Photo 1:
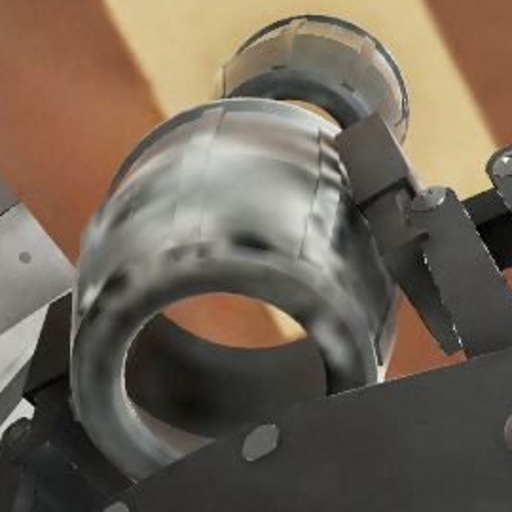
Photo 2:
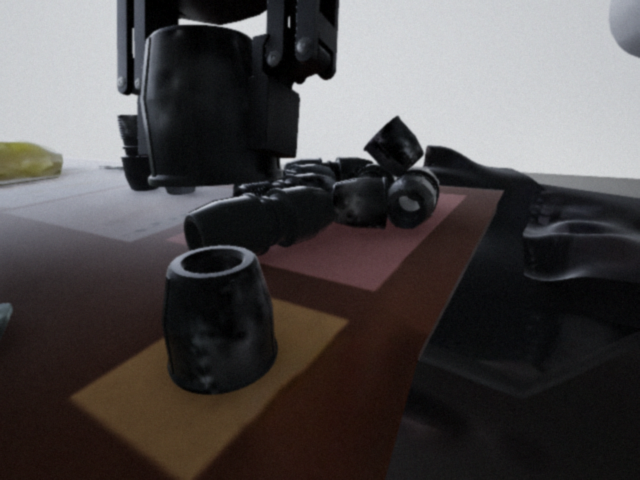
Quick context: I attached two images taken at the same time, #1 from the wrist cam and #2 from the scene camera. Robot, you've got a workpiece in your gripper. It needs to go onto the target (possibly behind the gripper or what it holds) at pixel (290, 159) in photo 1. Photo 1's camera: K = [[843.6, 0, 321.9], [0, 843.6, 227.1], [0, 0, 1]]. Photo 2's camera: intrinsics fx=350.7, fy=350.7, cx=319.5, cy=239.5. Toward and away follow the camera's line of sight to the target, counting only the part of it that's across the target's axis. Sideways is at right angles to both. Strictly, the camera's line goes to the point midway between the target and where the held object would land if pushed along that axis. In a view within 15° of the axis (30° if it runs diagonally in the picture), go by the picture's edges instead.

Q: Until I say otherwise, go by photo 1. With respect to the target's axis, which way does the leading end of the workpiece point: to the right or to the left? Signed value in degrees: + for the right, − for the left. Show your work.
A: Leading end at (249, 239)
30 mm back along its center line: (234, 325)
If it were straight, that would be at (210, 320)
The difference has a component of 23.8 px to the right
At about 7.78 px/mm, that's 23.8 / 7.78 = 3.1 mm
Its rear end leans asin(3.1 / 30) = 6° that way, so its leading end points to the left
So: -6
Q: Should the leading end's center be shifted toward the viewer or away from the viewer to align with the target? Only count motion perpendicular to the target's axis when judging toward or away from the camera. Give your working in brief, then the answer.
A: Photo 1: leading end at (249, 239), target at (290, 159)
Photo 2: leading end at (219, 180), target at (213, 260)
Let g be the gap along the axis, d the offset away from photo 1's camera, and s the offset to the right in photo 1
s ≈ -0.5 mm
In photo 1 it looks 14.5 mm out along the axis: 0.29 g + 0.96 d = 14.5
In photo 2 it looks 28.7 mm out along the axis: 0.93 g - 0.08 d + 0.37 s = 28.7
Solving: g = 31.5 mm, d = 5.6 mm
So: Toward
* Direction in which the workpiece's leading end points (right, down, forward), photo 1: [-0.02, -0.36, 0.93]
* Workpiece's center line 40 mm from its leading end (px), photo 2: (205, 60)
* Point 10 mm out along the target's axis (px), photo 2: (210, 236)
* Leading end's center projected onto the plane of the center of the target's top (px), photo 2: (227, 259)
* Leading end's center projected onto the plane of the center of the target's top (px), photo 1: (276, 183)
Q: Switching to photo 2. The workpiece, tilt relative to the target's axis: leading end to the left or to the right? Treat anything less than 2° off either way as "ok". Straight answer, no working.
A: ok
